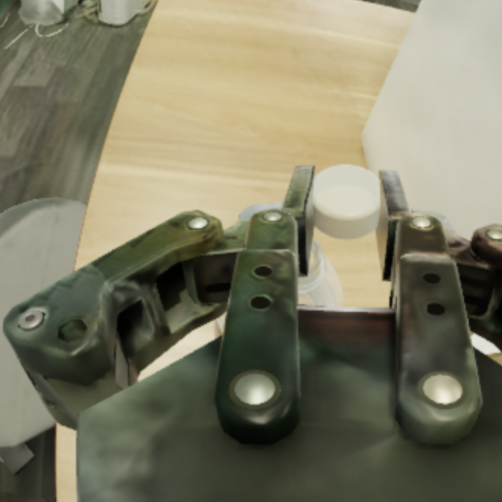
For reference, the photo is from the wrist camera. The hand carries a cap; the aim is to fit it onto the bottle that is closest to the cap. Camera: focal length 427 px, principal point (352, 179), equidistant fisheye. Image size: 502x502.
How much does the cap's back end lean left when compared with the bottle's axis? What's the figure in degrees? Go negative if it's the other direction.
+15
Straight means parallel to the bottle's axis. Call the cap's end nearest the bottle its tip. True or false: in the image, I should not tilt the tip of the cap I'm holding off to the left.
False
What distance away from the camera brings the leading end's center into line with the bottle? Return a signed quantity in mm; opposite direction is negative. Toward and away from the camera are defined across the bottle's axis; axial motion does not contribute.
+0.5
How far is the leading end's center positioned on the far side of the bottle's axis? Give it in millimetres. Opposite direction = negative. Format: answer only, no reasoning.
-0.5
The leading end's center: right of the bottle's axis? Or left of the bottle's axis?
Right
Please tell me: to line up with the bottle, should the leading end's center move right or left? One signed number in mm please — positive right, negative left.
-10.1
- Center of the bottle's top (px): (299, 249)
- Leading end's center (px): (345, 210)
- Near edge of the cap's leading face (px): (334, 238)
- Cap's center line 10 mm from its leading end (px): (346, 190)
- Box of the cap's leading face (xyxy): [309, 185, 381, 239]
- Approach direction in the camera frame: [-0.30, 0.63, 0.72]
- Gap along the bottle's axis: 35.6 mm
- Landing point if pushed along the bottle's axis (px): (321, 260)
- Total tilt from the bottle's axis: 15 degrees
